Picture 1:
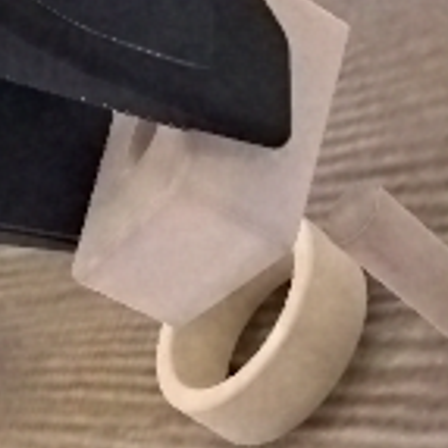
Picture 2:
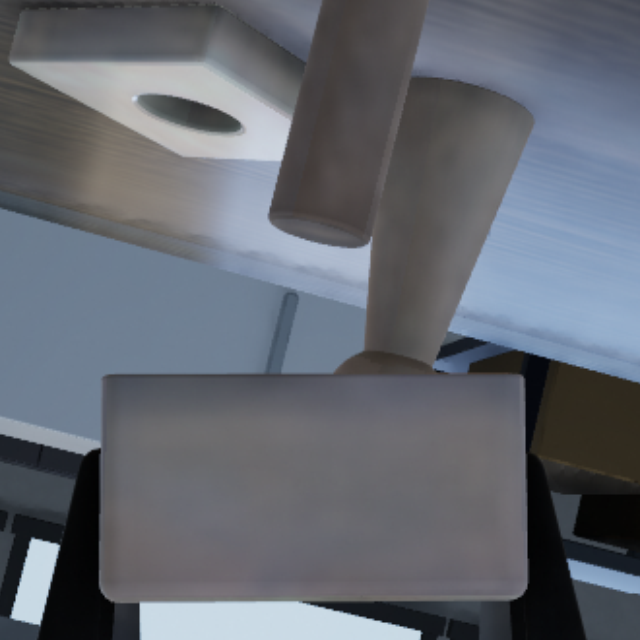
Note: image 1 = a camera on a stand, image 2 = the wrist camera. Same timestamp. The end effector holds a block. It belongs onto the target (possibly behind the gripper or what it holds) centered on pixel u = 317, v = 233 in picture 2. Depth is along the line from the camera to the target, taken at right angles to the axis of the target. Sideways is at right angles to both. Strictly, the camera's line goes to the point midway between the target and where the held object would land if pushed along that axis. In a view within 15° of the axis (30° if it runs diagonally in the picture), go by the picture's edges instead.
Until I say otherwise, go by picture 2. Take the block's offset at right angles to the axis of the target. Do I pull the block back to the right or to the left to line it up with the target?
left

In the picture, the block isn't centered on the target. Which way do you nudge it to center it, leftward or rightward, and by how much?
Leftward, 2.6 mm

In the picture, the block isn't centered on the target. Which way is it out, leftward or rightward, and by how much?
Rightward, 2.6 mm

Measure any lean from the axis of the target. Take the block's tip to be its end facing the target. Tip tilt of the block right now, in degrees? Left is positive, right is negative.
+14°

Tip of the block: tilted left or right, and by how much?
Left by 14°

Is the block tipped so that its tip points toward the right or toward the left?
Its tip points toward the left.

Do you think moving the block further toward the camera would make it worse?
Yes

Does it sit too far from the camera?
No.

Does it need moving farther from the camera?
Yes.
